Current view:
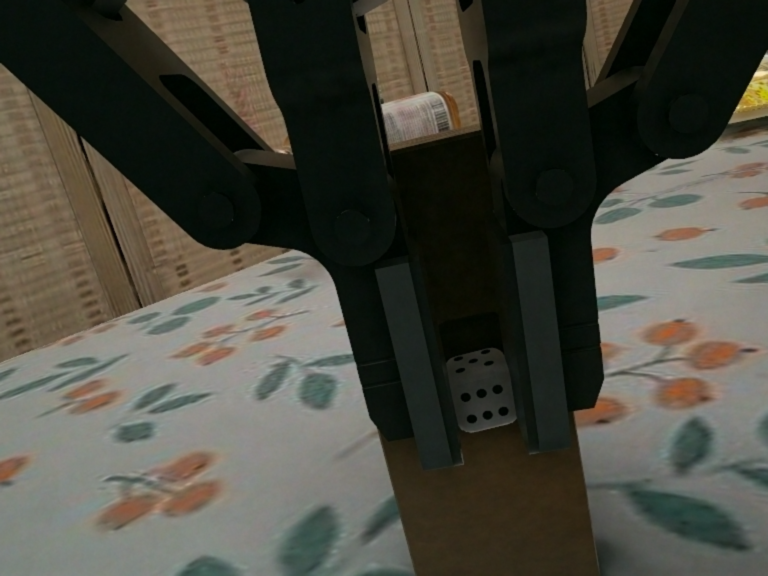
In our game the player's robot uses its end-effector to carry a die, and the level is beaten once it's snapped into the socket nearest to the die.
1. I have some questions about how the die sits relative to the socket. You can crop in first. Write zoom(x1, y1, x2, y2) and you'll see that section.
zoom(370, 270, 600, 500)
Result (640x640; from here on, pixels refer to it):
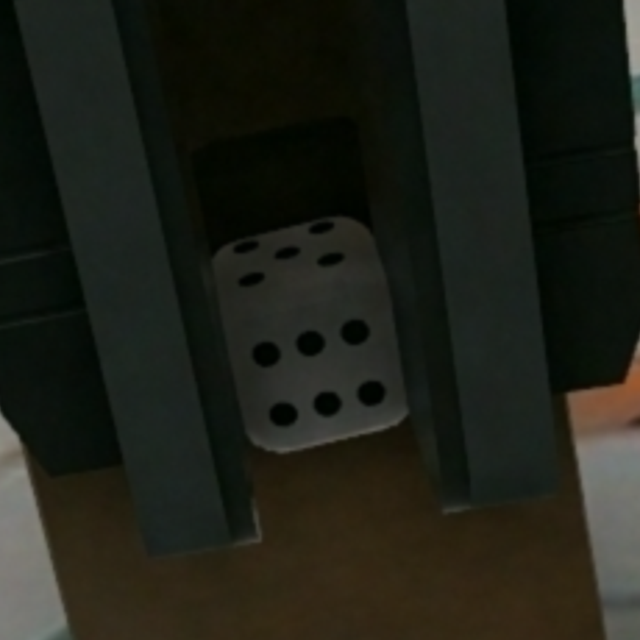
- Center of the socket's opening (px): (288,221)
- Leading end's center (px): (300,293)
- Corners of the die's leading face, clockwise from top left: (201,241), (359,201), (397,345), (242,383)
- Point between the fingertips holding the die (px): (316,352)
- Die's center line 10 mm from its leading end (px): (315,358)
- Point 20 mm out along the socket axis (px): (326,346)
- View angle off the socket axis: 23°
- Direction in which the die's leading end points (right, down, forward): [0.04, -0.30, 0.95]
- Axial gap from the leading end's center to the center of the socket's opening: 1.9 mm
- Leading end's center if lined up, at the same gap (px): (291,231)
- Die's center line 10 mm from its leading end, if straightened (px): (318,357)
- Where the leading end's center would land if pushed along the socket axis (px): (296,283)
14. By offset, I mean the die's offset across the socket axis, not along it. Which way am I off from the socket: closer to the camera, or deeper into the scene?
Deeper into the scene.
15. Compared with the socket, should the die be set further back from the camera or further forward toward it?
Further forward
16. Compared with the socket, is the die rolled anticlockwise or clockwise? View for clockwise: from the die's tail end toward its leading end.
Anticlockwise
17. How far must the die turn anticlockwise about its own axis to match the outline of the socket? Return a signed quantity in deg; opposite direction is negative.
-4
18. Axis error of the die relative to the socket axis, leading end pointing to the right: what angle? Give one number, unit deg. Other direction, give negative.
1
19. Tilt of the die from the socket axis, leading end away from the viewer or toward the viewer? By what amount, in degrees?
0°
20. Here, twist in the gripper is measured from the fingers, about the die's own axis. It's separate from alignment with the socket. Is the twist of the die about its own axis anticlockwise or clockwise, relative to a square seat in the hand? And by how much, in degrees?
Anticlockwise, 5°
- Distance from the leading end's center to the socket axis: 4.9 mm
